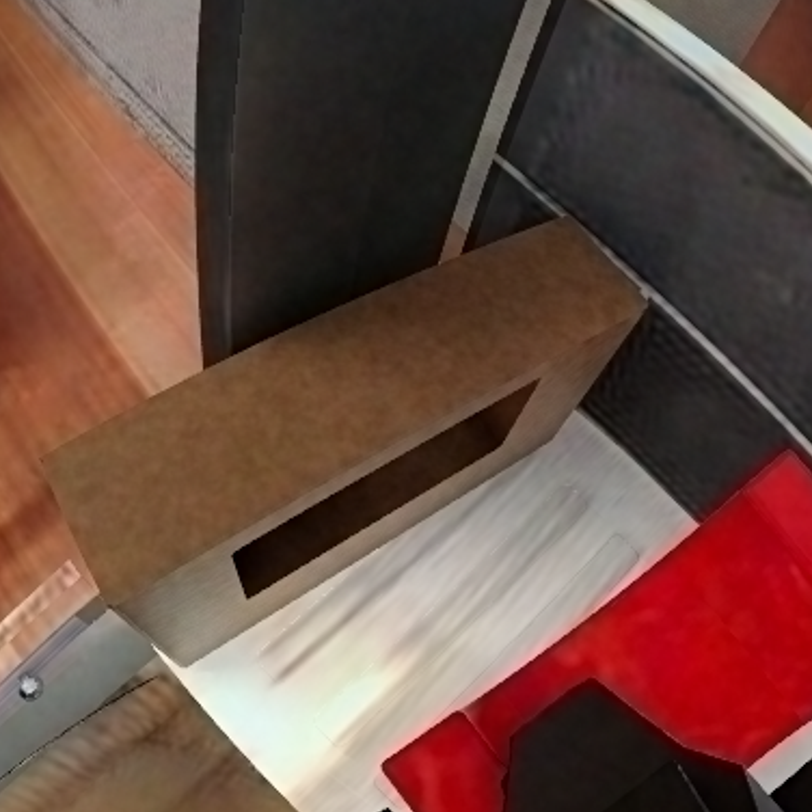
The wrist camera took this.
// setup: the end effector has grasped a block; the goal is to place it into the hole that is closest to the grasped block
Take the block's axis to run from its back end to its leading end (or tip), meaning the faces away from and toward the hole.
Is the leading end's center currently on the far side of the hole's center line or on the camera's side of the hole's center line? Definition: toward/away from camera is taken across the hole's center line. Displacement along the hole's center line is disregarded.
camera's side

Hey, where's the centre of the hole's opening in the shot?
[389, 490]

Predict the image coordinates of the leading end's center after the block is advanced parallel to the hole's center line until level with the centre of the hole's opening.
[416, 392]

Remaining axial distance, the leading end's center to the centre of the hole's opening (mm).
36.6 mm

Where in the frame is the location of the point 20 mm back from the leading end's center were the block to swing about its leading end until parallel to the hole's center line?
[681, 739]

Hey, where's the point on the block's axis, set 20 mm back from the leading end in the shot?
[685, 740]

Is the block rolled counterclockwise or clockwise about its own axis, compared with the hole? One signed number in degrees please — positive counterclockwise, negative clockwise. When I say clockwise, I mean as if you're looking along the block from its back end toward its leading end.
7

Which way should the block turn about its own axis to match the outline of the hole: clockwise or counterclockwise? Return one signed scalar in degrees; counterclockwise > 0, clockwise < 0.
-7

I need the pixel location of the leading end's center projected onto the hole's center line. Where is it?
[513, 659]

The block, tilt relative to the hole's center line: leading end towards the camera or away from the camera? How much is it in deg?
away, 4°

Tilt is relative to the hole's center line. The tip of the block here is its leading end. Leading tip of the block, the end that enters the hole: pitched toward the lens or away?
Away

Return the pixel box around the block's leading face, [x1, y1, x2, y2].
[376, 444, 792, 765]

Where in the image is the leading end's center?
[586, 617]
